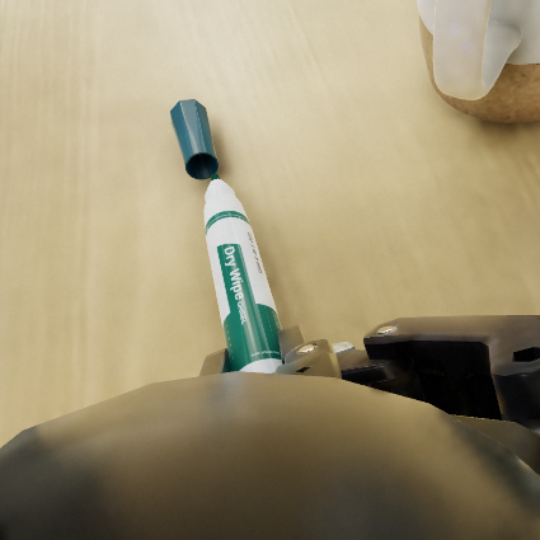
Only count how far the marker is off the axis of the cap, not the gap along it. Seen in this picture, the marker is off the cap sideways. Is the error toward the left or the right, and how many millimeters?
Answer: Toward the right, 4.3 mm
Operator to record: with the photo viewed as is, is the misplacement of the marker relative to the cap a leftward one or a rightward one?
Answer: Rightward
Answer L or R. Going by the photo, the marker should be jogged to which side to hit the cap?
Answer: L
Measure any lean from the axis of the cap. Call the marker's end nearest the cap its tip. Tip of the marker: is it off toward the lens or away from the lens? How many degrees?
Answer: Away from the lens, 9°
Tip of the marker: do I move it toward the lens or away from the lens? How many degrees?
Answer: Toward the lens, 9°
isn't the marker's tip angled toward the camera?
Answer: no
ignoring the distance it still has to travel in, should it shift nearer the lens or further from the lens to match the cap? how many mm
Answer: further from the lens, 1.6 mm
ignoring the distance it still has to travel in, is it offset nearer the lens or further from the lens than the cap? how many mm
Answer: nearer the lens, 1.6 mm
